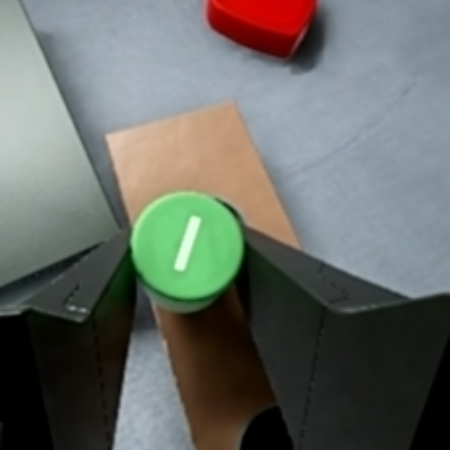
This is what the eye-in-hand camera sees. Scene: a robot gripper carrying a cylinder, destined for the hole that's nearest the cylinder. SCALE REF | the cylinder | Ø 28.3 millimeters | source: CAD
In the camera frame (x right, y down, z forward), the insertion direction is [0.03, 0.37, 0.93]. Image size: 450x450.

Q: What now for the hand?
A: Shift the cylinder 4.8 mm right and 15.9 mm farther from the camera. Then slide it straight in.

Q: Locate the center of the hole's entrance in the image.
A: (206, 235)

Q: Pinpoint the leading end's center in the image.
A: (181, 266)

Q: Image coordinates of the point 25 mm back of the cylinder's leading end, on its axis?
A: (186, 246)

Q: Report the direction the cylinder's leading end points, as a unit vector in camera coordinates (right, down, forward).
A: [0.03, 0.36, 0.93]

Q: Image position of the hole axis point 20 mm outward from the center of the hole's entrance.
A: (214, 215)

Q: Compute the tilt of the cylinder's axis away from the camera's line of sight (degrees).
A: 12°

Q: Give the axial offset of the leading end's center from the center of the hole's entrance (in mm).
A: 9.0 mm

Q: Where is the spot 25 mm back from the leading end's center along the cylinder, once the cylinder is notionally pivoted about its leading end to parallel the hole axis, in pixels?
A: (186, 245)
